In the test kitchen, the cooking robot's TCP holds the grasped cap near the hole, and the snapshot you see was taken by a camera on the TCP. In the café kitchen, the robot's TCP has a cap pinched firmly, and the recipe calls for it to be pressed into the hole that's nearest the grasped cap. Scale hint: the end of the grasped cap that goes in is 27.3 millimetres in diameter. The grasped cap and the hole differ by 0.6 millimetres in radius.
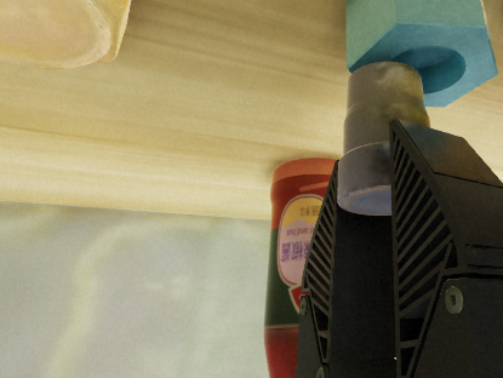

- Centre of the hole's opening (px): (424, 72)
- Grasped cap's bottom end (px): (384, 83)
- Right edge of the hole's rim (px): (465, 68)
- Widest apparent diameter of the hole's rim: 83 px
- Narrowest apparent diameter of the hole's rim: 48 px
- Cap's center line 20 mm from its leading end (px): (387, 133)
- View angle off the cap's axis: 57.1°
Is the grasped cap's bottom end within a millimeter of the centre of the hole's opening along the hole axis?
Yes
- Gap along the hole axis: 1 mm
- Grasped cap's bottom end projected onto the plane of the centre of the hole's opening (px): (384, 81)
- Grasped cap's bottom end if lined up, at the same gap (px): (424, 73)
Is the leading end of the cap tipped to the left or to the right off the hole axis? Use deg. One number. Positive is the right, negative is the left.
-0.2
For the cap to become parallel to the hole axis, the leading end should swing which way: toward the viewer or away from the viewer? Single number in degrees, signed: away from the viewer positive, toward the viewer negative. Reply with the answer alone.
+1.4
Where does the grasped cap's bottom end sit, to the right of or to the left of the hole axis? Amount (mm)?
14 mm left
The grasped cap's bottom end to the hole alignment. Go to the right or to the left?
Right
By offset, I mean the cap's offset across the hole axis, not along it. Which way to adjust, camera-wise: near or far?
Near.
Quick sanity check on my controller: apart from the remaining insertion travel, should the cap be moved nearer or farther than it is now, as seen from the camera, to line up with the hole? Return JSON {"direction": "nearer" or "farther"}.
{"direction": "nearer"}
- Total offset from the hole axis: 15 mm
